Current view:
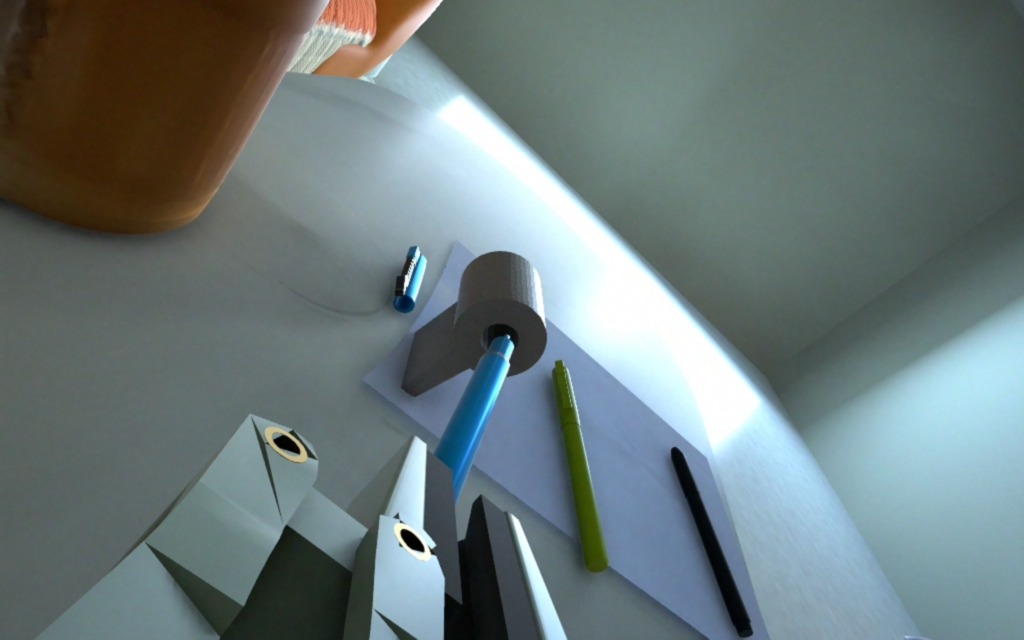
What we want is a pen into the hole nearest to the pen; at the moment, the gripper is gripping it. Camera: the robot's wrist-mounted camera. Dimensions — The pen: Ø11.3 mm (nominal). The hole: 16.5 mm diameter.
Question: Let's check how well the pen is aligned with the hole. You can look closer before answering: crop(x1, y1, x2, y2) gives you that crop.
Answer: crop(420, 270, 610, 460)
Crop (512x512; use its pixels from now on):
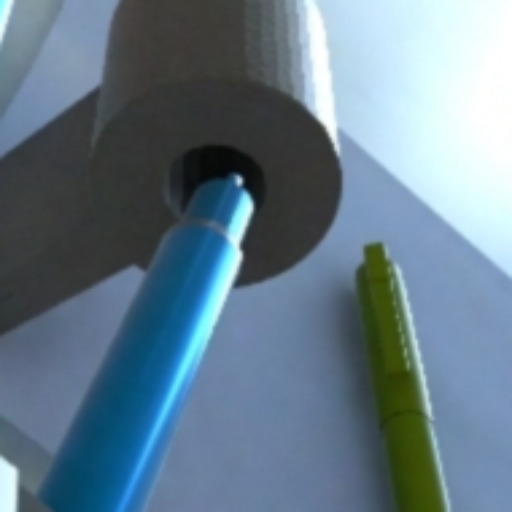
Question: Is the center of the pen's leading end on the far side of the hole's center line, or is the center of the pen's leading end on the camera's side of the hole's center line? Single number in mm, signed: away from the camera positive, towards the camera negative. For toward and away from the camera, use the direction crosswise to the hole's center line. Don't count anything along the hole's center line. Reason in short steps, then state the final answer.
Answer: Leading end at [235, 178], hole at [214, 188]
Gap along the axis ≈ 11.2 mm
Pushed straight in, it lands at [234, 139]
Its miss has a component of 49.2 px towards the camera
Scale that way ≈ 5.36 px/mm
Offset = 49.2 / 5.36 = 9.2 mm
Final answer: -9.2
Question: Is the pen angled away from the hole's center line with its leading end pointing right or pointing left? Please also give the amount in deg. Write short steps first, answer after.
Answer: Leading end at [235, 178]
50 mm back along its center line: [152, 364]
If it were straight, that would be at [237, 402]
The difference has a component of 84.9 px left
At about 8.35 px/mm, that's 84.9 / 8.35 = 10.2 mm
Its back end leans asin(10.2 / 50) = 12° that way, so its leading end points right
Final answer: 12° right
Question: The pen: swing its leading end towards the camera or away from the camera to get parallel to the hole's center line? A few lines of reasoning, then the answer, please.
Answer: Leading end at [235, 178]
50 mm back along its center line: [152, 364]
If it were straight, that would be at [237, 402]
The difference has a component of 31.4 px towards the camera
At about 6.42 px/mm, that's 31.4 / 6.42 = 4.9 mm
Its back end leans asin(4.9 / 50) = 6° that way, so its leading end points away from the camera
Final answer: towards
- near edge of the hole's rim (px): [214, 144]
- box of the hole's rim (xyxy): [163, 145, 266, 231]
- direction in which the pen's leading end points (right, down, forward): [0.19, -0.42, 0.89]
